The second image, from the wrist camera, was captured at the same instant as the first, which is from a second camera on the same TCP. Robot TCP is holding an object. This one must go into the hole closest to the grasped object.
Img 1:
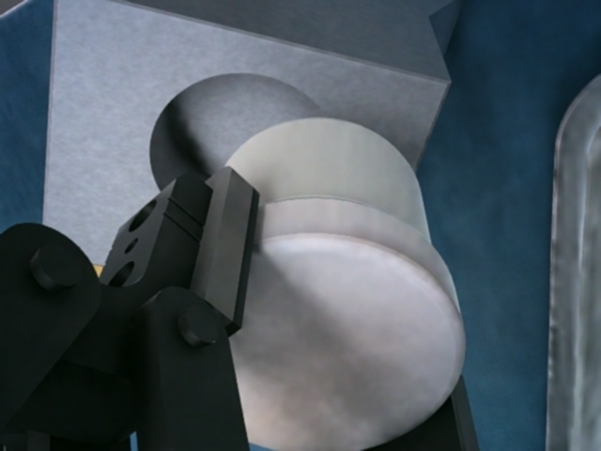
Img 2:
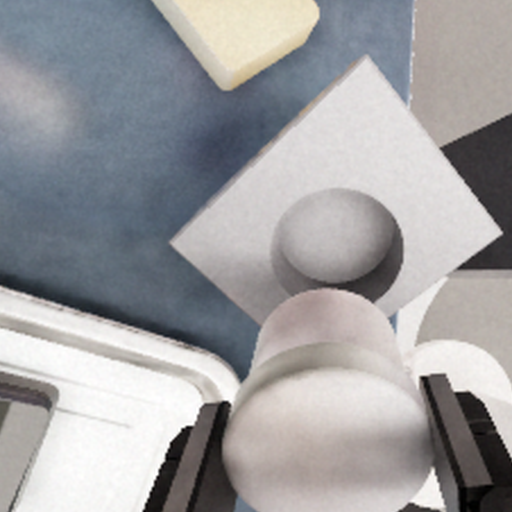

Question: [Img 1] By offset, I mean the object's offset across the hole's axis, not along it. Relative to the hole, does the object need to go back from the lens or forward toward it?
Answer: Back from the lens, 10.3 mm.
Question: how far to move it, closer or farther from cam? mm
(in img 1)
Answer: farther, 10.3 mm
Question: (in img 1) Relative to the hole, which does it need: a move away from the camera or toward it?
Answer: away
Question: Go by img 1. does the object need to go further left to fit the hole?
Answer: yes
